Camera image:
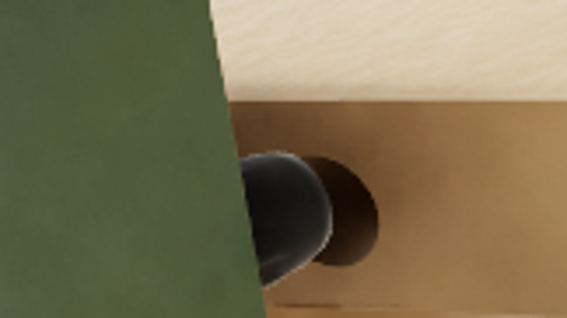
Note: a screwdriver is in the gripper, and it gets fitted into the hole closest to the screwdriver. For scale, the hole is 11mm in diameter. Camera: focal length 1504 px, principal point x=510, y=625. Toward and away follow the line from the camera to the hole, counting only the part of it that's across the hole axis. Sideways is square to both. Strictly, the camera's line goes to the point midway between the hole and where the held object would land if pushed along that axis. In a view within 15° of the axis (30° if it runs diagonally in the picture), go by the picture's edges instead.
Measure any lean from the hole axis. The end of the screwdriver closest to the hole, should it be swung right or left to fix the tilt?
It should be swung left.
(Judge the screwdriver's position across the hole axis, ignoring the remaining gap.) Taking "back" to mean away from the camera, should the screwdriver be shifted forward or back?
back
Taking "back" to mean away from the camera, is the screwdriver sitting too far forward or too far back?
too far forward
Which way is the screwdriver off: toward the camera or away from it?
Toward the camera, 4 mm.
